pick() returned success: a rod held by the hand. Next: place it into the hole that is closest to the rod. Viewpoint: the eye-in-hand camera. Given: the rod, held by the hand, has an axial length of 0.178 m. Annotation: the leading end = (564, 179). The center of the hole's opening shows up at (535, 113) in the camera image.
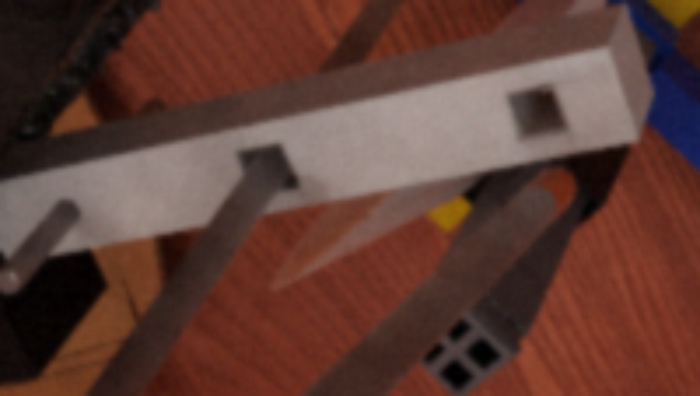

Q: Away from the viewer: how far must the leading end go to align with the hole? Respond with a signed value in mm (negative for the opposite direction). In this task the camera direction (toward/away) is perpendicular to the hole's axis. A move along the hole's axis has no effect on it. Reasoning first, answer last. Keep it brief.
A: Leading end at (564, 179), hole at (535, 113)
Gap along the axis ≈ 2.5 mm
Pushed straight in, it lands at (567, 170)
Its miss has a component of 40.3 px away from the viewer
Scale that way ≈ 6.74 px/mm
Offset = 40.3 / 6.74 = 6.0 mm
So: -6.0

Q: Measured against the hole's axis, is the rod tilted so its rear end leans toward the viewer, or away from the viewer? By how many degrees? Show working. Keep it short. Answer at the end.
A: If it were straight, the rod would be seen about 30° from end-on
It's seen about 19° from end-on
Its rear end leans 30 - 19 = 11° toward the viewer, so its leading end points away from the viewer
So: toward, 11°

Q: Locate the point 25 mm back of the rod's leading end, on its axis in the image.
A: (513, 229)

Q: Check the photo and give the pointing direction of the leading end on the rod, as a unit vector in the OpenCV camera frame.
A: [0.35, -0.24, 0.91]

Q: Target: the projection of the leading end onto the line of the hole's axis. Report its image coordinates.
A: (531, 121)
